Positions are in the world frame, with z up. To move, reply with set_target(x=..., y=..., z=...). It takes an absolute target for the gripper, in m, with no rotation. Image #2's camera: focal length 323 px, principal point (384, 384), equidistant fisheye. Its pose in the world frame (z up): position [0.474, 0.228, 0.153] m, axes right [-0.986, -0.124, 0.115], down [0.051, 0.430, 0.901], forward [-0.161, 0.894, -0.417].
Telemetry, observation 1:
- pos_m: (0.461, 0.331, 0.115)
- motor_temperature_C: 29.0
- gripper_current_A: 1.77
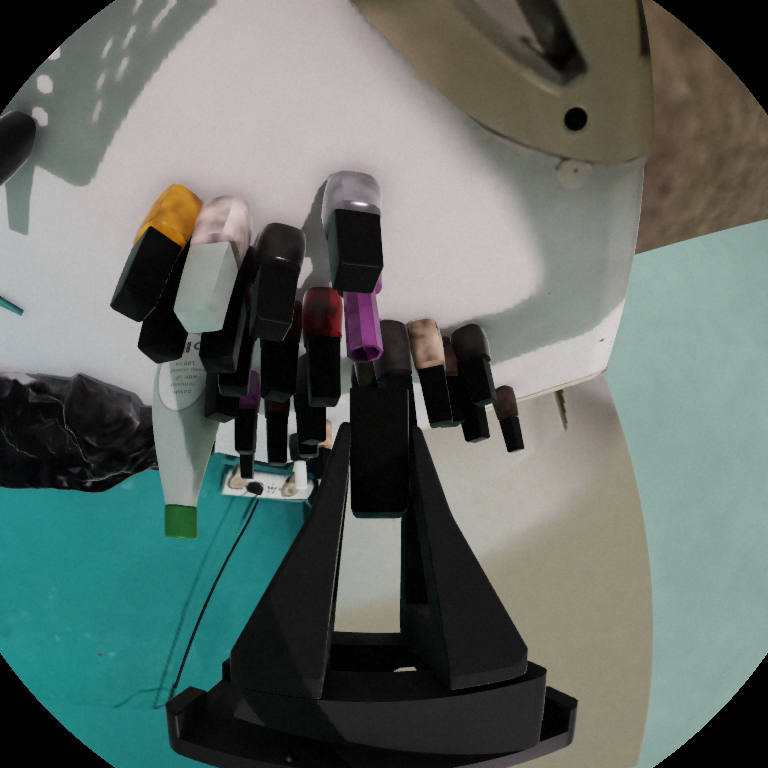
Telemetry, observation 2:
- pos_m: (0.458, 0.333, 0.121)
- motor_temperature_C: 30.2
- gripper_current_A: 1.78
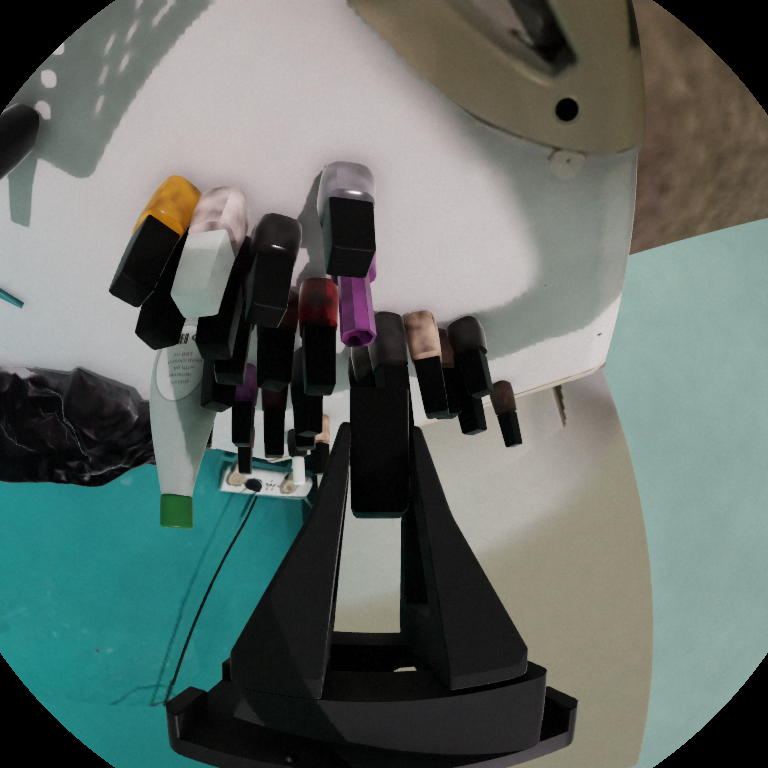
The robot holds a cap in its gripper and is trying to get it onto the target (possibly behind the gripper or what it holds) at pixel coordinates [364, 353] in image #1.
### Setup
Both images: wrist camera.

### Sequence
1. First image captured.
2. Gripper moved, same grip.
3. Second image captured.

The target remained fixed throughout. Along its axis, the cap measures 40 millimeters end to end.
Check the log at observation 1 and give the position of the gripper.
(0.461, 0.331, 0.115)
